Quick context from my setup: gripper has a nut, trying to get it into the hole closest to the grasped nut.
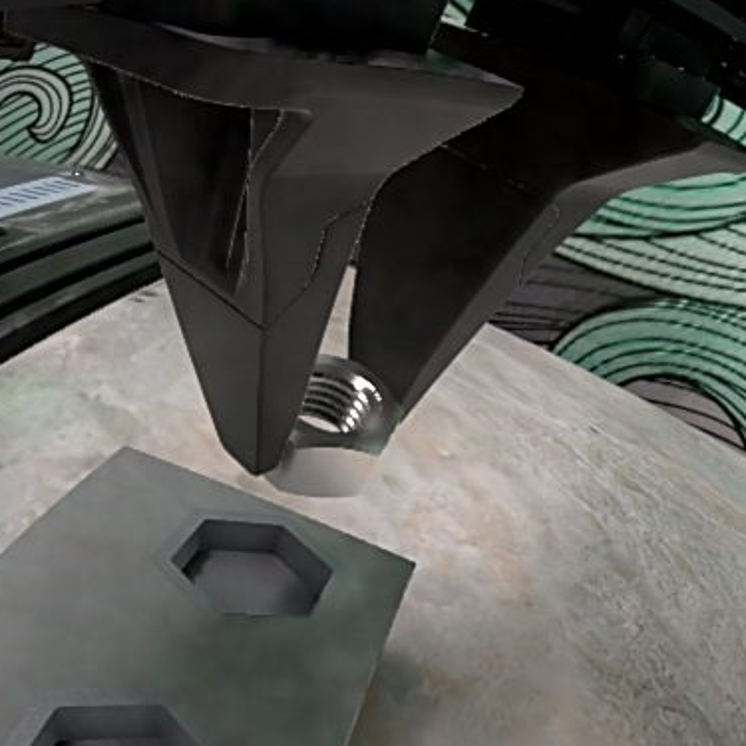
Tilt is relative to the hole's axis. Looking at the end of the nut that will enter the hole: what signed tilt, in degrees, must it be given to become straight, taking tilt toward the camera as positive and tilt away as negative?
15.0°
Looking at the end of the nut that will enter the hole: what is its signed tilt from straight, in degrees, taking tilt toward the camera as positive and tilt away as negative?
-15.0°
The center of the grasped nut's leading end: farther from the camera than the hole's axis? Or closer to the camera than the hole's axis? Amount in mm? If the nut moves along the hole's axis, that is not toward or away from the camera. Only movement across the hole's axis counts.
5 mm farther
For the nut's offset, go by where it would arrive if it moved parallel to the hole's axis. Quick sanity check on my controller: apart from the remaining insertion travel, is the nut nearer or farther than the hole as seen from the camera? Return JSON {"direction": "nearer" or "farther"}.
{"direction": "farther"}
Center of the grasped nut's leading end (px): [309, 448]
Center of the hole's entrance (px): [254, 564]
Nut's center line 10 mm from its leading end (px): [327, 407]
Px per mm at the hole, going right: 5.3
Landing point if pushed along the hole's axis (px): [273, 554]
